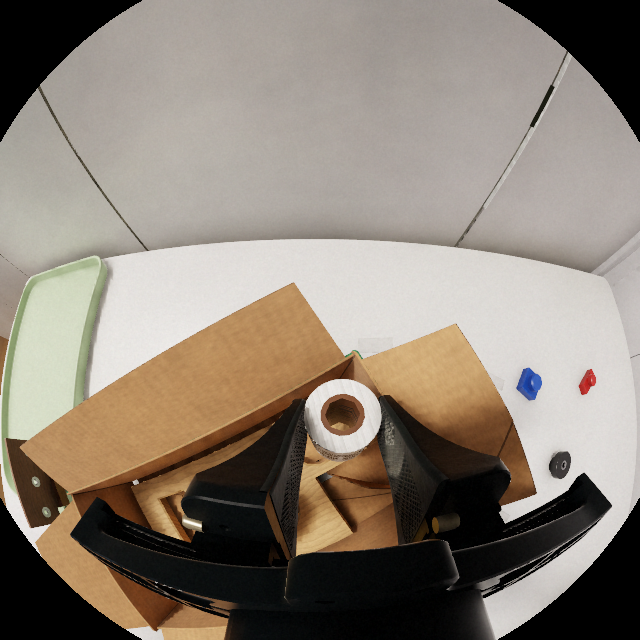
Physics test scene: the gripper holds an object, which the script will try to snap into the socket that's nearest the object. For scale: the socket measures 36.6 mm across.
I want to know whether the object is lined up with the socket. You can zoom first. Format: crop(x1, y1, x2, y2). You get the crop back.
crop(270, 350, 440, 520)
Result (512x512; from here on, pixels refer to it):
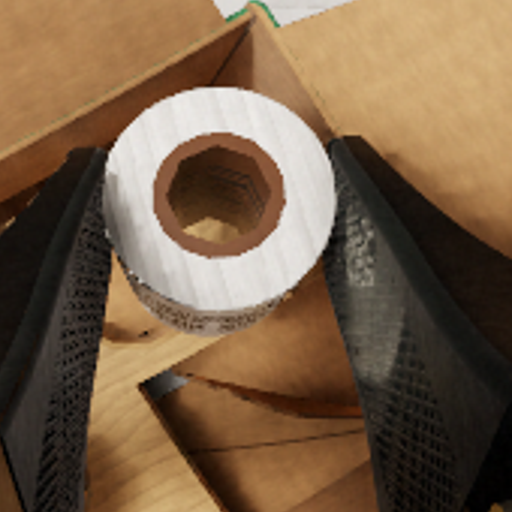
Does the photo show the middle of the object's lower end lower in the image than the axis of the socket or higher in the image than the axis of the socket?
higher
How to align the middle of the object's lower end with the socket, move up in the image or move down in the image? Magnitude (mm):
8.6 mm down
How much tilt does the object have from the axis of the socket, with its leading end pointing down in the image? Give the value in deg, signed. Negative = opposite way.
16
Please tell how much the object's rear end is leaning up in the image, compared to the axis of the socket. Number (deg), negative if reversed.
16
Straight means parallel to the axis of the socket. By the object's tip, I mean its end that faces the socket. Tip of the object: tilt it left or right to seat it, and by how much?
Left by 4°
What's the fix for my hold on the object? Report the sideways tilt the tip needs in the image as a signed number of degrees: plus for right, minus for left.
-4°
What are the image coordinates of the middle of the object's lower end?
(210, 253)
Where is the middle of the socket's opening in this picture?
(131, 274)
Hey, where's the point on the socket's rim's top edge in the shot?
(131, 198)
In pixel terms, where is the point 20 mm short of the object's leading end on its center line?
(213, 232)
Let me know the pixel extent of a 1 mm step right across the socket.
4.0
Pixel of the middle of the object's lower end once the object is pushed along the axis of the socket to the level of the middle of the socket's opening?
(195, 240)
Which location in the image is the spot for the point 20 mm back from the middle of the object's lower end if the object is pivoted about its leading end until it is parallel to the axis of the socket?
(221, 263)
